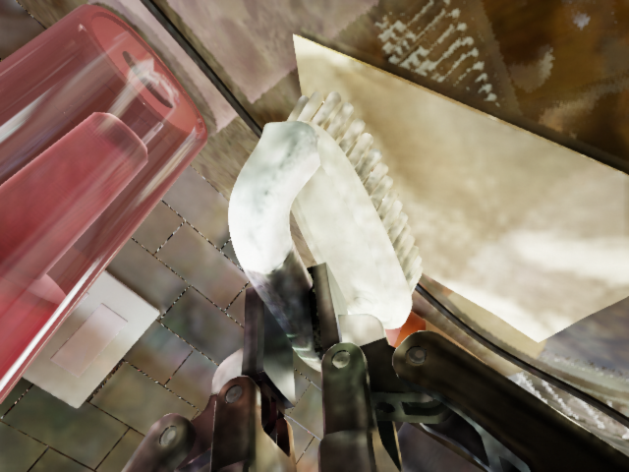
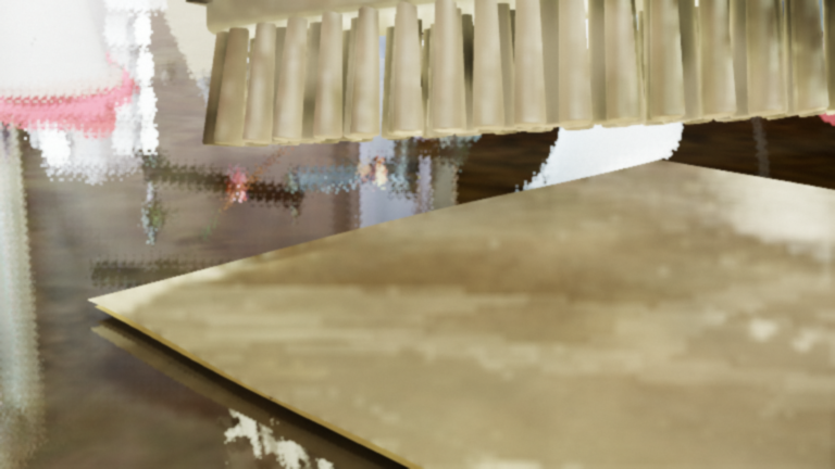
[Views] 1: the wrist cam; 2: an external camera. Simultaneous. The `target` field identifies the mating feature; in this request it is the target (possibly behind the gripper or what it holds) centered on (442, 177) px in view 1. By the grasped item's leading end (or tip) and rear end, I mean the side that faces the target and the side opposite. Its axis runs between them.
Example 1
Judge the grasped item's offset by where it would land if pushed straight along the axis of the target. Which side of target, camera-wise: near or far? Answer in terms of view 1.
Far.
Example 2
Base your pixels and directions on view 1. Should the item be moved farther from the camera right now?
No
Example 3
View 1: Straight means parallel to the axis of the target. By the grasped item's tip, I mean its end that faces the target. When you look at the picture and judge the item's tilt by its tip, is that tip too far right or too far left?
The tip is too far left.
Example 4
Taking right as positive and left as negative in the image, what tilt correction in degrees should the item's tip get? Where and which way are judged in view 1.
4°
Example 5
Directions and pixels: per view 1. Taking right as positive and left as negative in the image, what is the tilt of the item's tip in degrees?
-4°
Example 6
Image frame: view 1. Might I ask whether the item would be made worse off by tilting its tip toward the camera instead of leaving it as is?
No
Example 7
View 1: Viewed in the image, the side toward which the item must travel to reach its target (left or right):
Right
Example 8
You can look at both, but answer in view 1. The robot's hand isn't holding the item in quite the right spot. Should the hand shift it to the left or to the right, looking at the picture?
It should shift it to the right.
